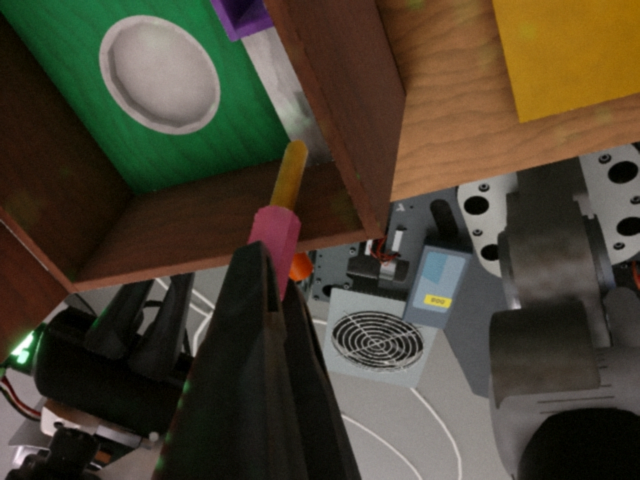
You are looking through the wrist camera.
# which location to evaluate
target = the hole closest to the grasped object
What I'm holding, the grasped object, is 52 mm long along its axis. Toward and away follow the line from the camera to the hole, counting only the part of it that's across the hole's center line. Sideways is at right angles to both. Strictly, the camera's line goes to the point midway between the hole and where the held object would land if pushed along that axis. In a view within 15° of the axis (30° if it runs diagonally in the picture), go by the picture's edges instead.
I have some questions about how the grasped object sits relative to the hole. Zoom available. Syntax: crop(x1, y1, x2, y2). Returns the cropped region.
crop(220, 40, 410, 230)
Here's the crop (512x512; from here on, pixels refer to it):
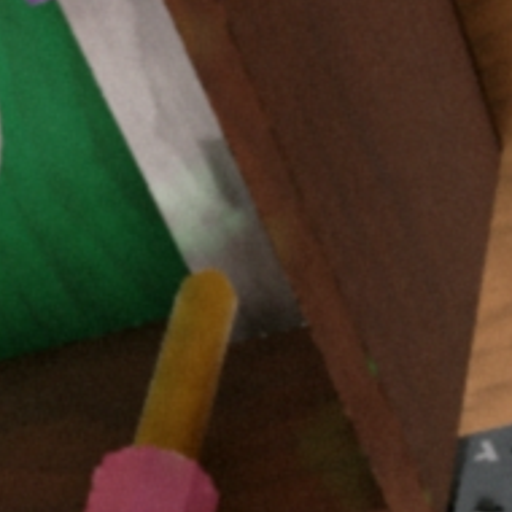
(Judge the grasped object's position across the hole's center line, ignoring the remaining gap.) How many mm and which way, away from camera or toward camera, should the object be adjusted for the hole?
10 mm toward the camera.
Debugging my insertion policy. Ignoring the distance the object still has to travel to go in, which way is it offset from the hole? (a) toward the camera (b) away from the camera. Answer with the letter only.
b
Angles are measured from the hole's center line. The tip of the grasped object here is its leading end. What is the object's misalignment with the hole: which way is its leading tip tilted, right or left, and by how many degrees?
Left, 5 degrees
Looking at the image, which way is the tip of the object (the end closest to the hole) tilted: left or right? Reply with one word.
left
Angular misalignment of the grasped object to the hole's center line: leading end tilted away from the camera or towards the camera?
towards
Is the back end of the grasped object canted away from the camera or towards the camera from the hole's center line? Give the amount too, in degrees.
away, 7 deg
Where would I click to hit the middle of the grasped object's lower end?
(212, 278)
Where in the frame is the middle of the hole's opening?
(252, 165)
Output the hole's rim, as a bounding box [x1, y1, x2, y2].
[201, 118, 303, 209]
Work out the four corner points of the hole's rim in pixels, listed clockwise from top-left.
(201, 141), (273, 118), (303, 189), (232, 209)
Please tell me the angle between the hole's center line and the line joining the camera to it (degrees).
30 deg
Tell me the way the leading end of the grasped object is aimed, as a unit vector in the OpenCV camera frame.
[0.15, -0.77, 0.62]
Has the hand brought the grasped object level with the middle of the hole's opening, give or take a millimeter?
no
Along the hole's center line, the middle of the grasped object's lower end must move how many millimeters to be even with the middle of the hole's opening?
8 mm
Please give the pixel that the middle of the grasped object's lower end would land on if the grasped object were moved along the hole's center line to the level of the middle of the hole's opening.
(228, 240)
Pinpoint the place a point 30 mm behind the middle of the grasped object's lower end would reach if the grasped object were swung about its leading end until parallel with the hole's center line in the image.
(140, 455)
